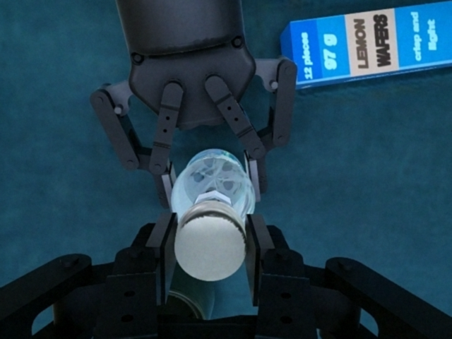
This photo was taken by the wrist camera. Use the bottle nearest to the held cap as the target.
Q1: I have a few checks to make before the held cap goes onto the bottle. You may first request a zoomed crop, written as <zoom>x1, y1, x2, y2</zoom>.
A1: <zoom>160, 160, 270, 270</zoom>
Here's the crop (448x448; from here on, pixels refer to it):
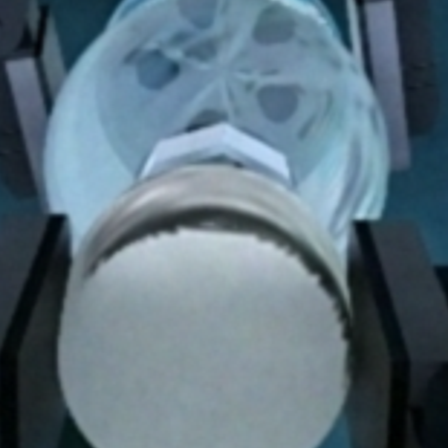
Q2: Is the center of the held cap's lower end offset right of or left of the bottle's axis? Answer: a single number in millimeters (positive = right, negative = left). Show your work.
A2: Leading end at (207,289), bottle at (213,235)
Gap along the axis ≈ 33.8 mm
Pushed straight on, it lands at (212,216)
Its miss has a component of 1.0 px left
Scale that way ≈ 7.37 px/mm
Offset = 1.0 / 7.37 = 0.1 mm
So: -0.1
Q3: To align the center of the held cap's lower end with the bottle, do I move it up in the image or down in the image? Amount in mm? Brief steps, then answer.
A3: Leading end at (207,289), bottle at (213,235)
Gap along the axis ≈ 33.8 mm
Pushed straight on, it lands at (212,216)
Its miss has a component of 18.7 px up in the image
Scale that way ≈ 7.19 px/mm
Offset = 18.7 / 7.19 = 2.6 mm
So: 2.6 mm down
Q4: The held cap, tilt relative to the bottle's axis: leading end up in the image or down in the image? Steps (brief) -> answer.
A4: Leading end at (207,289)
10 mm back along its center line: (207,326)
If it were straight, that would be at (206,317)
The difference has a component of 9.1 px down in the image
At about 9.15 px/mm, that's 9.1 / 9.15 = 1.0 mm
Its back end leans asin(1.0 / 10) = 6° that way, so its leading end points up in the image
So: up
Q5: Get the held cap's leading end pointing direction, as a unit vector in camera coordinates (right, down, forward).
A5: [-0.03, -0.22, 0.98]
